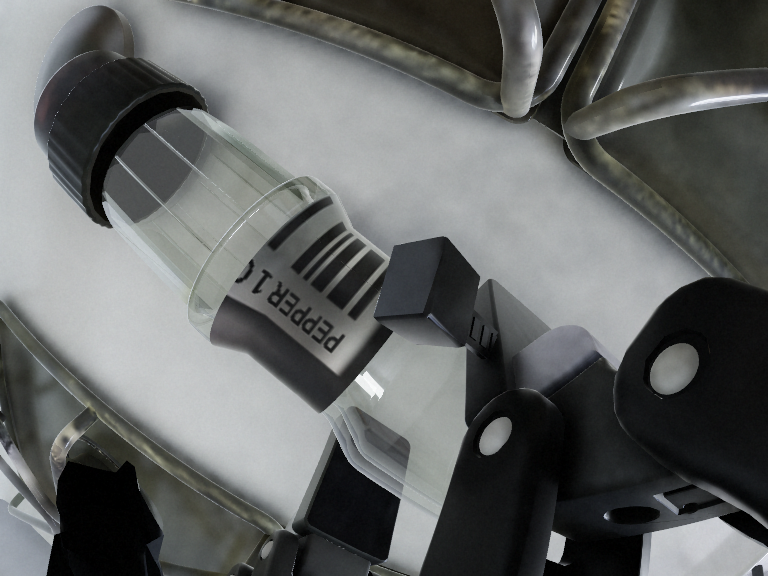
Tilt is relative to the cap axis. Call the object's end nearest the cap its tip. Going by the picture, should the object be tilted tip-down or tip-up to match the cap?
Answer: tip-down
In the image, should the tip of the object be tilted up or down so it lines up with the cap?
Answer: down
